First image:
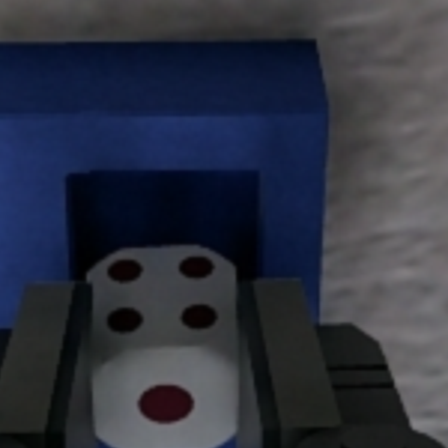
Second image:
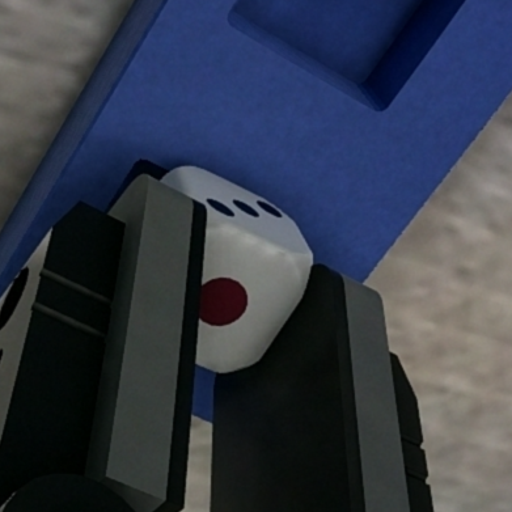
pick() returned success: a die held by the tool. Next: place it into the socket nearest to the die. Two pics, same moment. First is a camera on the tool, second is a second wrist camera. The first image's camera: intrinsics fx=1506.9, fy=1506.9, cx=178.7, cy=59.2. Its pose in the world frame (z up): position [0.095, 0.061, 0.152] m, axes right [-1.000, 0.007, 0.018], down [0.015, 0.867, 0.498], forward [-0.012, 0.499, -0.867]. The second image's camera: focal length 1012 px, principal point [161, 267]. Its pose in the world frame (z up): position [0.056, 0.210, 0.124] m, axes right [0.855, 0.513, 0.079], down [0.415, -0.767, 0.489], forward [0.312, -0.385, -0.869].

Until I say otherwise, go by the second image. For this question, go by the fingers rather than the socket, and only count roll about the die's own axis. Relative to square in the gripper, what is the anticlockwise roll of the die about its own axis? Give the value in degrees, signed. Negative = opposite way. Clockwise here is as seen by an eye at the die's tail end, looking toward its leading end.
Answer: 1.8
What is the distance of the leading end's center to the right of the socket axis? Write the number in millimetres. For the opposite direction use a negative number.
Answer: 4.0
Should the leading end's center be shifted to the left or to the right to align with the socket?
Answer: Left
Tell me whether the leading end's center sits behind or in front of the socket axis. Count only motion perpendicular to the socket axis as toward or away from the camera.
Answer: In front
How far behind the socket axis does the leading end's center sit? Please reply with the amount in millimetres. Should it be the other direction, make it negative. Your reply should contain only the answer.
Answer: -3.9
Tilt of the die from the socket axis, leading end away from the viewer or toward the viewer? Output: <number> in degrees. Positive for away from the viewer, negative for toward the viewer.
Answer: 2.9
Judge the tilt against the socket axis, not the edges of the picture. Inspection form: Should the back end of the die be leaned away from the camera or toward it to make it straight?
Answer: The back end should be leaned 2.9° away from the camera.
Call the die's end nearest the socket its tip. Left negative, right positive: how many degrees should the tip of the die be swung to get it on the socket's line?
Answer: 2.0°
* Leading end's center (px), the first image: [163, 298]
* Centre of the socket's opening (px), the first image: [166, 251]
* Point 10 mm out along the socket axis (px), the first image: [167, 309]
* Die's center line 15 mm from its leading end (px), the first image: [165, 396]
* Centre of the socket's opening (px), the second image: [171, 268]
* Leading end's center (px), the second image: [199, 238]
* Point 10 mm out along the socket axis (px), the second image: [179, 311]
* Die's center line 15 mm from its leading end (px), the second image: [219, 297]
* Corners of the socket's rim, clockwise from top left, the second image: [139, 155], [295, 236], [199, 368], [49, 299]
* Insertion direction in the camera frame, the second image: [-0.08, -0.49, 0.87]
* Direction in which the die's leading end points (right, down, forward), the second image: [-0.10, -0.44, 0.89]
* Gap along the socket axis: 1.2 mm
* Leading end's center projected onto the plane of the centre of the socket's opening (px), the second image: [198, 233]
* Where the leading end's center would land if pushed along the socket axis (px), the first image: [163, 291]
